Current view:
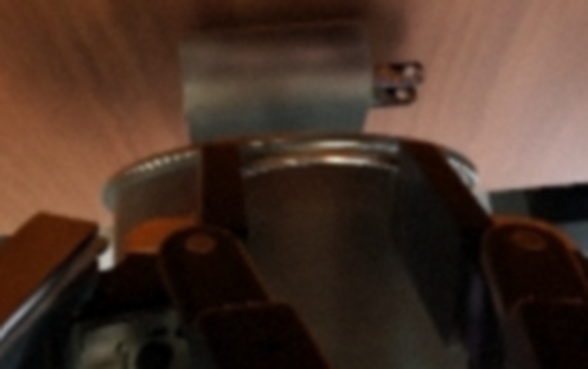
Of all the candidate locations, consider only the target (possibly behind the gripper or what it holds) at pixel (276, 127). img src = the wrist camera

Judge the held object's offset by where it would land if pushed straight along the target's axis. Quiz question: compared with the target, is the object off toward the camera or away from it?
Away from it
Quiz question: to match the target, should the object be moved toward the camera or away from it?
Toward it
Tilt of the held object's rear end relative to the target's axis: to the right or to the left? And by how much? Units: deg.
2° left
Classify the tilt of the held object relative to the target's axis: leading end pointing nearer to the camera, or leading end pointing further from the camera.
nearer
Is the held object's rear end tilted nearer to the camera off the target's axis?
no
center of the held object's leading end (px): (285, 189)
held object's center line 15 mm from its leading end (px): (289, 247)
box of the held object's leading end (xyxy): [101, 129, 476, 229]
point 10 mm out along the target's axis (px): (280, 162)
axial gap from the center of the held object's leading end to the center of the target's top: 15.3 mm
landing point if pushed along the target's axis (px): (279, 135)
